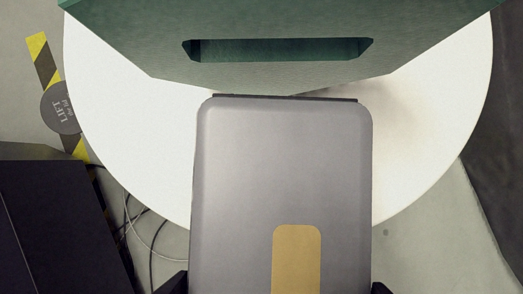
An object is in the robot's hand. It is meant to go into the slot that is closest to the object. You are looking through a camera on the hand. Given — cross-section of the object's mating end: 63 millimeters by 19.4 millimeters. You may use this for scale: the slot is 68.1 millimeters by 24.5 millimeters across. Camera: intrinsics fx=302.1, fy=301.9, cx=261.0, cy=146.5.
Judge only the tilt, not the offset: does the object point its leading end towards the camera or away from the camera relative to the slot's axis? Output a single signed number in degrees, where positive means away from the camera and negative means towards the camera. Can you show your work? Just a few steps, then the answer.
Leading end at (283, 99)
50 mm back along its center line: (279, 234)
If it were straight, that would be at (287, 233)
The difference has a component of 1.2 px towards the camera
At about 0.68 px/mm, that's 1.2 / 0.68 = 1.8 mm
Its rear end leans asin(1.8 / 50) = 2° that way, so its leading end points away from the camera
Answer: 2
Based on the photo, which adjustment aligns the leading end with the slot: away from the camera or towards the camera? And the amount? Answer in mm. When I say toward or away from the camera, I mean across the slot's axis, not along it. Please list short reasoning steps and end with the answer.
Leading end at (283, 99), slot at (276, 51)
Gap along the axis ≈ 18.5 mm
Pushed straight in, it lands at (282, 51)
Its miss has a component of 0.6 px away from the camera
Scale that way ≈ 0.94 px/mm
Offset = 0.6 / 0.94 = 0.6 mm
Answer: Towards, 0.6 mm
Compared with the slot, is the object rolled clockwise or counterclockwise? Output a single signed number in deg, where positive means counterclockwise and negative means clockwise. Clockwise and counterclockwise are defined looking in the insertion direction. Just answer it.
1
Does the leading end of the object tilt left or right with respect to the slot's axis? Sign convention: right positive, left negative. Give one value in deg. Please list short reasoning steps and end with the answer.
Leading end at (283, 99)
50 mm back along its center line: (279, 234)
If it were straight, that would be at (287, 233)
The difference has a component of 7.6 px left
At about 2.73 px/mm, that's 7.6 / 2.73 = 2.8 mm
Its rear end leans asin(2.8 / 50) = 3° that way, so its leading end points right
Answer: 3
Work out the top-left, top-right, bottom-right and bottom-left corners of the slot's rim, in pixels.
(177, 39), (379, 36), (355, 60), (192, 62)
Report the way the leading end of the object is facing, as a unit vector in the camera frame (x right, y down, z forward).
[0.04, -1.00, 0.07]
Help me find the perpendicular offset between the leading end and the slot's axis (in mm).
2.3 mm
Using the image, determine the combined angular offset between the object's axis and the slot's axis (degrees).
4 degrees
